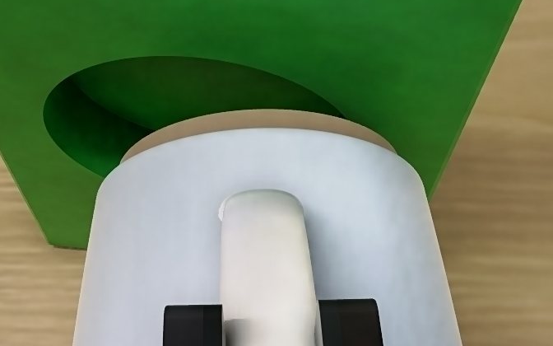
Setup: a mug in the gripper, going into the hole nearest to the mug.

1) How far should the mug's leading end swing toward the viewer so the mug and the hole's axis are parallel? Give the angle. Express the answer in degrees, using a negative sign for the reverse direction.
0

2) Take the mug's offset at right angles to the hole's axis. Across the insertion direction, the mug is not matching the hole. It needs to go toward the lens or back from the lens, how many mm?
Back from the lens, 7.9 mm.

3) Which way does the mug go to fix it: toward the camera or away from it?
Away from the camera, 7.9 mm.

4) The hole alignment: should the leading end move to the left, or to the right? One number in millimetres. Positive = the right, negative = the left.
-16.1

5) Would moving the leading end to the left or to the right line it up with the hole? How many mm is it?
Left, 16.1 mm

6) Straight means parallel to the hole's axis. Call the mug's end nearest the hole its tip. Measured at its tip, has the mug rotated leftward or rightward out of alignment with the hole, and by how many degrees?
Leftward, 7°

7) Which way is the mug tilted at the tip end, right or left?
Left

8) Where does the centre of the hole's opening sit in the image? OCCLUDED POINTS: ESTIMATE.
(199, 141)

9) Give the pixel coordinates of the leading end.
(257, 176)

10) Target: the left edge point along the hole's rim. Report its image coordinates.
(44, 123)

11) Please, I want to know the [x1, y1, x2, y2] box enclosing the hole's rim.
[43, 56, 357, 205]

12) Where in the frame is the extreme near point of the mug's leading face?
(270, 107)

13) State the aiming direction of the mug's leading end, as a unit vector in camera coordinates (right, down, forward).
[-0.01, -0.86, 0.51]

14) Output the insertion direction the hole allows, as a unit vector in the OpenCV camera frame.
[0.11, -0.85, 0.51]

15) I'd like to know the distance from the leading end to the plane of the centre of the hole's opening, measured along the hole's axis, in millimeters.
11.6 mm

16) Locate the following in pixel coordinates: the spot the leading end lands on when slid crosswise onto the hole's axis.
(193, 181)

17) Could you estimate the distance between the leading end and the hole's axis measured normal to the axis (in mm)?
17.9 mm
